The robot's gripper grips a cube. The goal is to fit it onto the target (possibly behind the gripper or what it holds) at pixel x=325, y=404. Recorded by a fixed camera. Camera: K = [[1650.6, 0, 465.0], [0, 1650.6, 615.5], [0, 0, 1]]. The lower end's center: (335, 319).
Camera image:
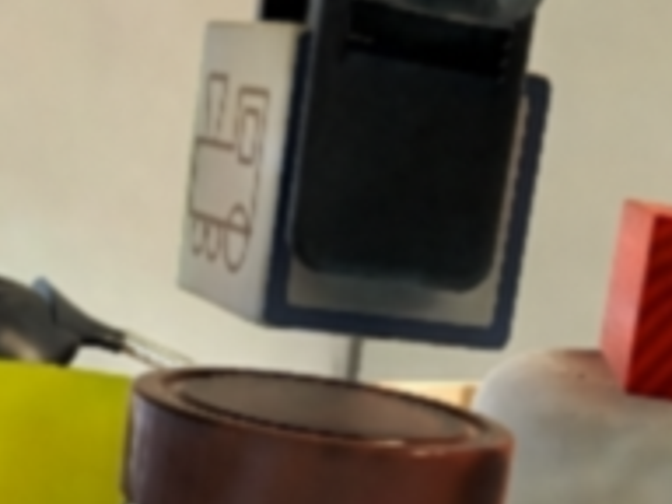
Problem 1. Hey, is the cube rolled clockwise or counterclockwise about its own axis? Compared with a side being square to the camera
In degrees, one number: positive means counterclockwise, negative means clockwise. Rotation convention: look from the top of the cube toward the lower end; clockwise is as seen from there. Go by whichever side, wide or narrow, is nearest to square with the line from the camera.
24
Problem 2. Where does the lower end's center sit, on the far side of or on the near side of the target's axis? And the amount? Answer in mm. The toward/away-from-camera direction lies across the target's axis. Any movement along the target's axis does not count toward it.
Unclear from this view: probably between 2.0 mm to the far side and 12.0 mm to the far side. A closer look or another angle would help.
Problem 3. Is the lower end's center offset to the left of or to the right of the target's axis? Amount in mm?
left, 0.2 mm
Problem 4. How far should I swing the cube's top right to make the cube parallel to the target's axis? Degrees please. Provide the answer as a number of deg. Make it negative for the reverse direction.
-1
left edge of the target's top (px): (129, 376)
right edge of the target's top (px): (518, 432)
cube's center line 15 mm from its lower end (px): (354, 185)
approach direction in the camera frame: [-0.15, 0.95, 0.28]
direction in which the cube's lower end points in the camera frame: [-0.16, 0.95, 0.27]
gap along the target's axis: 8.9 mm
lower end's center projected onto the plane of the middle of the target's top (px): (325, 396)
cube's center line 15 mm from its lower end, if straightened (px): (352, 185)
